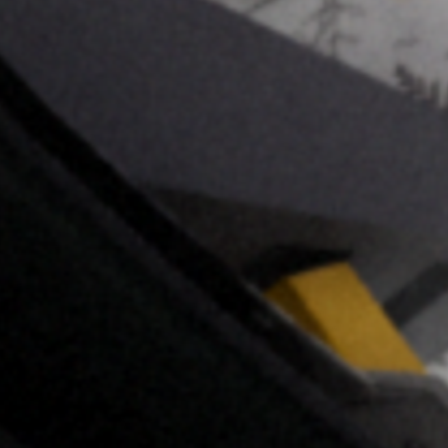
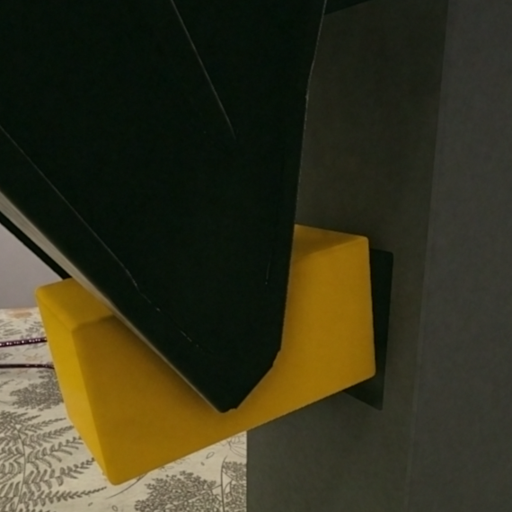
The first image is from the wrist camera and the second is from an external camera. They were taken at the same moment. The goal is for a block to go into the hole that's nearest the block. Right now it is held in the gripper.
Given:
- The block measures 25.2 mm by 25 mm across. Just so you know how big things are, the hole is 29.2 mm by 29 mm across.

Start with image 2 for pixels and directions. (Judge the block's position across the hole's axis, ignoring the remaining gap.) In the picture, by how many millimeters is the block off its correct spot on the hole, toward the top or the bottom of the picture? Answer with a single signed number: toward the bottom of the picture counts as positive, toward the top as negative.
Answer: -4.5 mm
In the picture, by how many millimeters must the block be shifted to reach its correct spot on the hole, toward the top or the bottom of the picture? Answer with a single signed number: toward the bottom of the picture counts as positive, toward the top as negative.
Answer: +4.5 mm
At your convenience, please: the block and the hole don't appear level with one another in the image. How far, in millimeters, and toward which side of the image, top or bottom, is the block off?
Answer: Toward the top, 4.5 mm
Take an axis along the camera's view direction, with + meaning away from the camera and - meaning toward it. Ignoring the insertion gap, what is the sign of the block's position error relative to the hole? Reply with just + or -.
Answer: -
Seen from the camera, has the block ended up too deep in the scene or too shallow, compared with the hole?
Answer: Too shallow
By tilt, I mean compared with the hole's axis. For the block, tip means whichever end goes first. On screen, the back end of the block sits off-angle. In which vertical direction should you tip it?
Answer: Up
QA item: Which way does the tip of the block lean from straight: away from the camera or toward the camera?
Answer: The tip leans 4° toward the camera.
